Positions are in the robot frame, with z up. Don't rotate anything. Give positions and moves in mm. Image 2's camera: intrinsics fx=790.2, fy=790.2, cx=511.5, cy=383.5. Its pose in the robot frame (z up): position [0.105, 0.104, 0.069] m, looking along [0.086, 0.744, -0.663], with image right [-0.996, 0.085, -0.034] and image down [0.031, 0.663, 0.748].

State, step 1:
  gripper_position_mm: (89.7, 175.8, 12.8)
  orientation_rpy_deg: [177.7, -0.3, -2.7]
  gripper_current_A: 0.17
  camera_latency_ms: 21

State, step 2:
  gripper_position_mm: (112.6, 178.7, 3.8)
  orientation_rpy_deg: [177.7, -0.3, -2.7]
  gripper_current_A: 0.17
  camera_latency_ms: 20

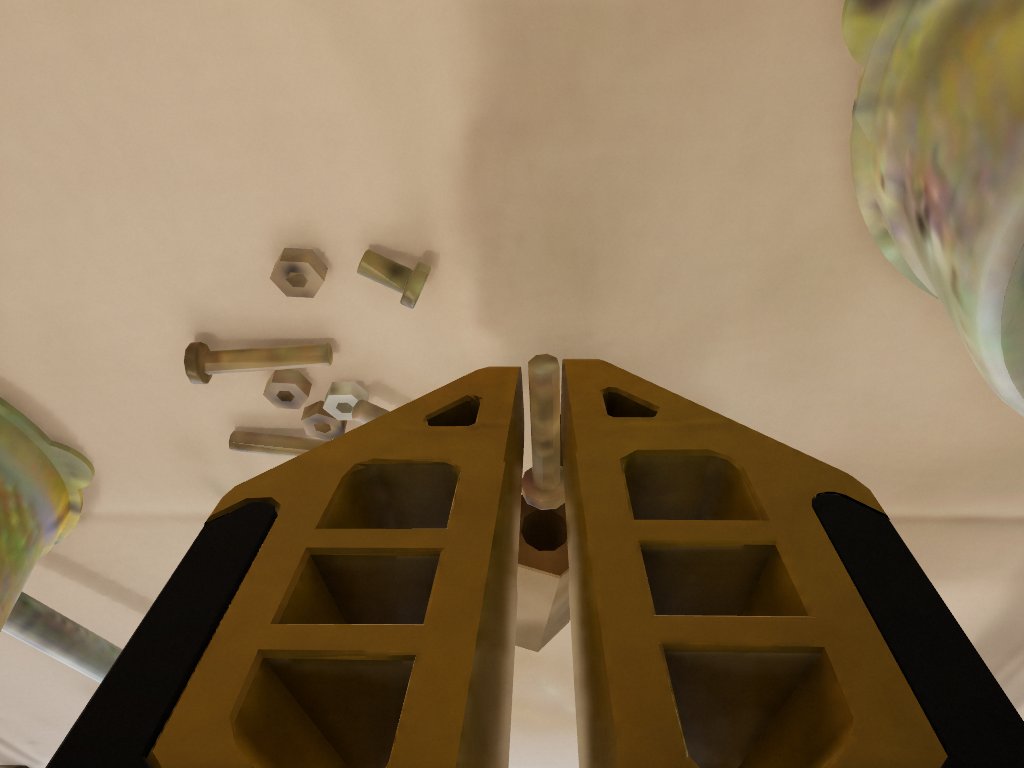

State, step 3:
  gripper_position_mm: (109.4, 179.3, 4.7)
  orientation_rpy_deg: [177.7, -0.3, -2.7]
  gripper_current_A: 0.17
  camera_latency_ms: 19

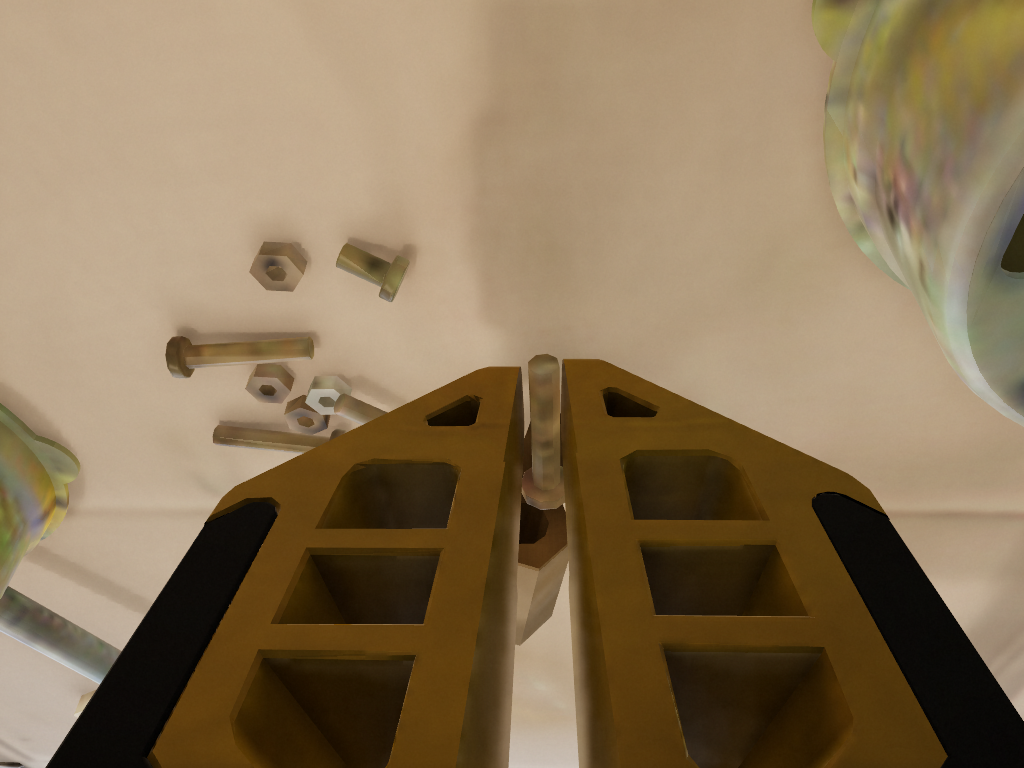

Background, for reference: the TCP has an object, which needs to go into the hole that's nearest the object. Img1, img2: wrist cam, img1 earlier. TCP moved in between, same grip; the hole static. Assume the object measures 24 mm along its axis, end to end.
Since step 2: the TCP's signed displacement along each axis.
(-3.2, 0.6, 0.9)

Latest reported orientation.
[177.7, -0.3, -2.7]
